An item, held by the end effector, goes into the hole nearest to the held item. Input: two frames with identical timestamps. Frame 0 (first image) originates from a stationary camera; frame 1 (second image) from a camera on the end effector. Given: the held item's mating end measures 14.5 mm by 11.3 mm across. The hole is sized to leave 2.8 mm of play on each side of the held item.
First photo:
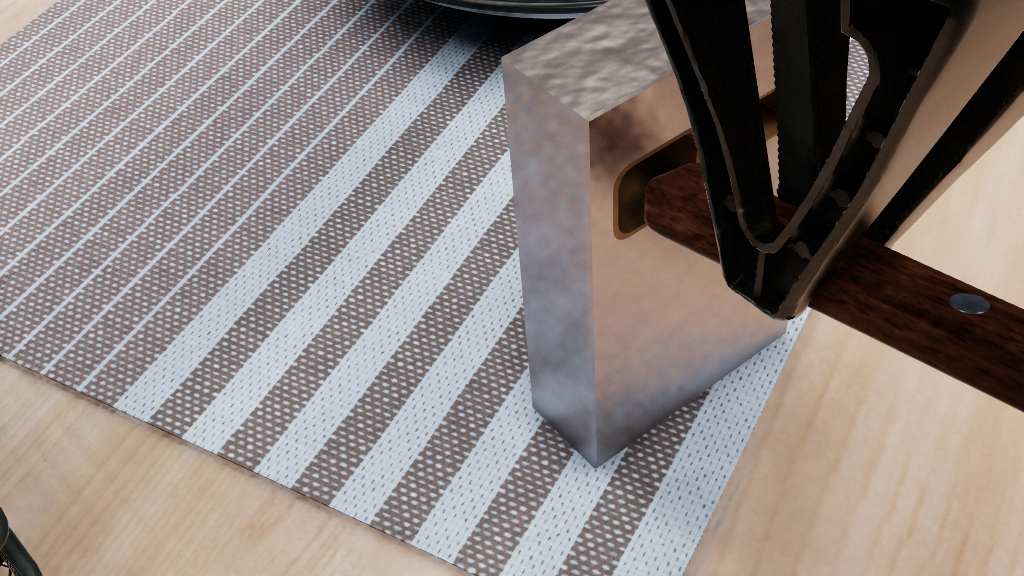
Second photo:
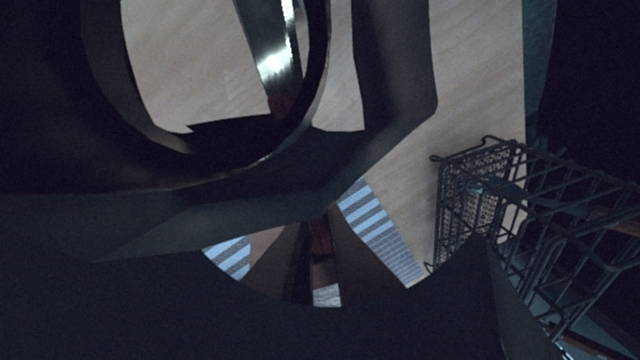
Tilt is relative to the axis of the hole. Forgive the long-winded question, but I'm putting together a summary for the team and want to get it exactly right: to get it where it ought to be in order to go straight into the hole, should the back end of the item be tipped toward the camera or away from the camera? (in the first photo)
Away

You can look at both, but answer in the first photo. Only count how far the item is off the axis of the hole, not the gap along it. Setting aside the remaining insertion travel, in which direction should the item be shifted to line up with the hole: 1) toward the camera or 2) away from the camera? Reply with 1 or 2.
2

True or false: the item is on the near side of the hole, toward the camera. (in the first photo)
True

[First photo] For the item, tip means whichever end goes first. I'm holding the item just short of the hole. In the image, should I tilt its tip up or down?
Up

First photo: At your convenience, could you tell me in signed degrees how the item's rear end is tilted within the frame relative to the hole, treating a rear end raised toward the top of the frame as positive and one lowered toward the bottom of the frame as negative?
+9°

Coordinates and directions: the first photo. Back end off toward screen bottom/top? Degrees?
Toward screen top, 9°

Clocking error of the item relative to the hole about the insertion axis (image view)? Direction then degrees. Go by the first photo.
CW 12 deg

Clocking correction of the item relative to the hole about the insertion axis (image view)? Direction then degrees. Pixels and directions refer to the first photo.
CCW 12 deg
